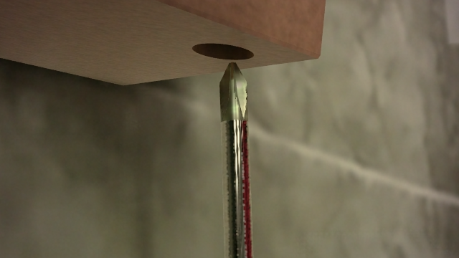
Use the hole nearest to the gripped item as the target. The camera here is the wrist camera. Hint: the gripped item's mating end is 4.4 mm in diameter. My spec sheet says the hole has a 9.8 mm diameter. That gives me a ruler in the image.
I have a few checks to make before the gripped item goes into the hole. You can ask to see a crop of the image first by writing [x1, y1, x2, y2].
[140, 0, 350, 210]
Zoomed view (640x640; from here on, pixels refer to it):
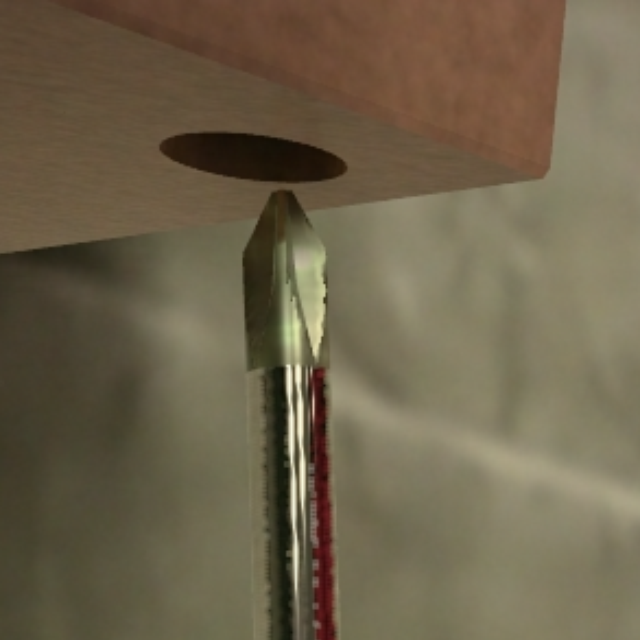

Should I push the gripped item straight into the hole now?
No. Tilt the gripped item's tail end 8° left and 4° away from the camera, pivoting on its leading end. Shift the gripped item 1.9 mm toward the camera. Then guide it straight in.
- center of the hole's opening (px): (253, 158)
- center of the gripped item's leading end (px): (282, 192)
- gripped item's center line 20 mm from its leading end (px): (294, 571)
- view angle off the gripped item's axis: 74°
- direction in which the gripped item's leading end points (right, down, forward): [-0.03, -0.99, 0.16]
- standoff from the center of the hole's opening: 1.1 mm
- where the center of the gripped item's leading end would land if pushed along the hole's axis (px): (284, 171)
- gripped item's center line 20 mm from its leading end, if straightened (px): (239, 569)
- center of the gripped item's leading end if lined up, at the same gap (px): (250, 180)
